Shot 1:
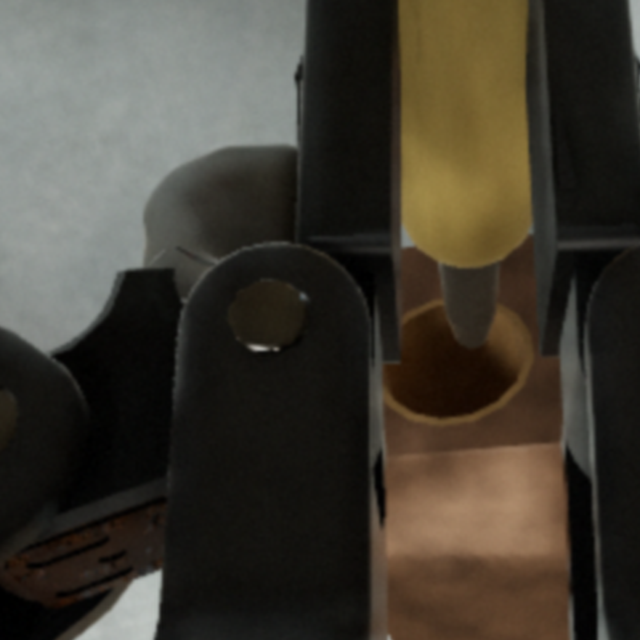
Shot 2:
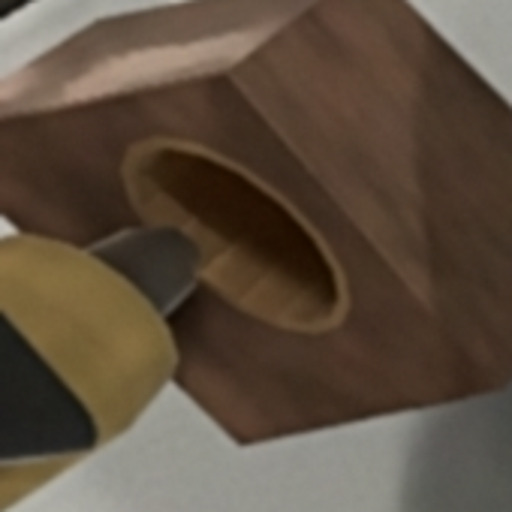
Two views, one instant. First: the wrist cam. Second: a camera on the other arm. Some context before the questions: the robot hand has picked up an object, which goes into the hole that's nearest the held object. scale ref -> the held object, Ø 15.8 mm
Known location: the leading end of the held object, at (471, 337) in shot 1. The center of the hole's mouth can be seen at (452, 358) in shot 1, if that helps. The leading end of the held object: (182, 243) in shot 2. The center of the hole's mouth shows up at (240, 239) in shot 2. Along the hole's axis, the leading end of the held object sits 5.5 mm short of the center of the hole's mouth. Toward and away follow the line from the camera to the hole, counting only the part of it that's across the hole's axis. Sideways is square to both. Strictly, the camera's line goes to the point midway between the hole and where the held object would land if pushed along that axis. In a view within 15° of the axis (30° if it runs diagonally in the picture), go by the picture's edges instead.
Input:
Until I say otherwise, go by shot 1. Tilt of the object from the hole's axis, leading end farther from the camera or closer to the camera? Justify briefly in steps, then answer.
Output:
If it were straight, the object would be seen about 40° from end-on
It's seen about 39° from end-on
Its tail end leans 40 - 39 = 1° closer to the camera, so its leading end points farther from the camera
So: farther
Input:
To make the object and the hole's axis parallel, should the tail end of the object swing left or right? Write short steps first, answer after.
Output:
Leading end at (471, 337)
30 mm back along its center line: (465, 143)
If it were straight, that would be at (423, 144)
The difference has a component of 40.9 px right
At about 10.17 px/mm, that's 40.9 / 10.17 = 4.0 mm
Its tail end leans asin(4.0 / 30) = 8° that way, so its leading end points left
So: left
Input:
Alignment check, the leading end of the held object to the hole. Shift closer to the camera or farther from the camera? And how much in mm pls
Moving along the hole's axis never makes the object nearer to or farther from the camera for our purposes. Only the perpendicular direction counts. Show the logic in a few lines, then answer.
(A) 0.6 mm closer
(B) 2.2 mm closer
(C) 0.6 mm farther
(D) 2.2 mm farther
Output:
Shot 1: leading end at (471, 337), hole at (452, 358)
Shot 2: leading end at (182, 243), hole at (240, 239)
Let g be the gap along the axis, d the offset away from shot 1's camera, and s the offset to the right in shot 1
s ≈ 2.8 mm
In shot 1 it looks 1.7 mm out along the axis: 0.64 g + 0.77 d - 0.01 s = 1.7
In shot 2 it looks -2.4 mm across the axis (down is positive): 1.0 d - 0.06 s = -2.4
Solving: g = 5.4 mm, d = -2.2 mm
So: D
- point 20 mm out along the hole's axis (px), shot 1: (421, 242)
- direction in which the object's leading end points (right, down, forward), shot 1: [0.03, 0.70, 0.71]
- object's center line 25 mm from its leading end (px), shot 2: (64, 326)
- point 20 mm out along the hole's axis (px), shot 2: (174, 299)
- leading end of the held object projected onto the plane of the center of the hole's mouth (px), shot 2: (200, 227)
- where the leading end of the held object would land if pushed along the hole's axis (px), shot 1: (479, 367)
